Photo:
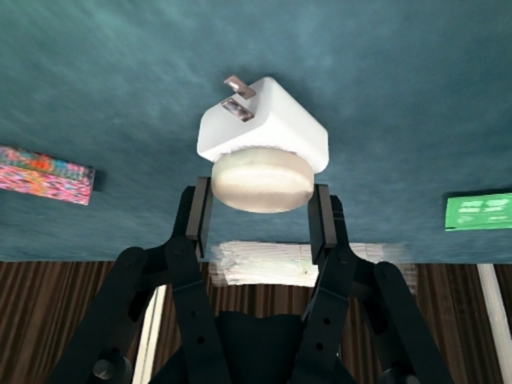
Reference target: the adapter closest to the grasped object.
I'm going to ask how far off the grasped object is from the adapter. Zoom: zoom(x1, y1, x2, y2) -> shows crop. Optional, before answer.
zoom(140, 60, 360, 280)
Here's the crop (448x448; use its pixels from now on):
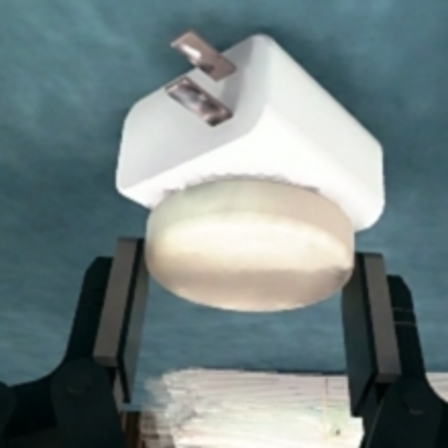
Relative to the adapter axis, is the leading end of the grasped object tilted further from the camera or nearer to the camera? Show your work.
Leading end at (250, 235)
10 mm back along its center line: (248, 268)
If it were straight, that would be at (248, 269)
The difference has a component of 0.6 px nearer to the camera
At about 1.47 px/mm, that's 0.6 / 1.47 = 0.4 mm
Its back end leans asin(0.4 / 10) = 2° that way, so its leading end points further from the camera
Answer: further
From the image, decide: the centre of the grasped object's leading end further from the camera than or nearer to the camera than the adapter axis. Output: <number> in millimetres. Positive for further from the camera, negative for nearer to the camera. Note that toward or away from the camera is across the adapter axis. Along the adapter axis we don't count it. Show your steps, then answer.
Leading end at (250, 235), adapter at (250, 212)
Gap along the axis ≈ 2.1 mm
Pushed straight on, it lands at (250, 228)
Its miss has a component of 15.7 px further from the camera
Scale that way ≈ 1.74 px/mm
Offset = 15.7 / 1.74 = 9.0 mm
Answer: 9.0
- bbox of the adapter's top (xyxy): [117, 135, 376, 264]
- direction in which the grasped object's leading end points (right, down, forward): [0.05, -0.90, 0.42]
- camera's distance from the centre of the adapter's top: 16.0 cm
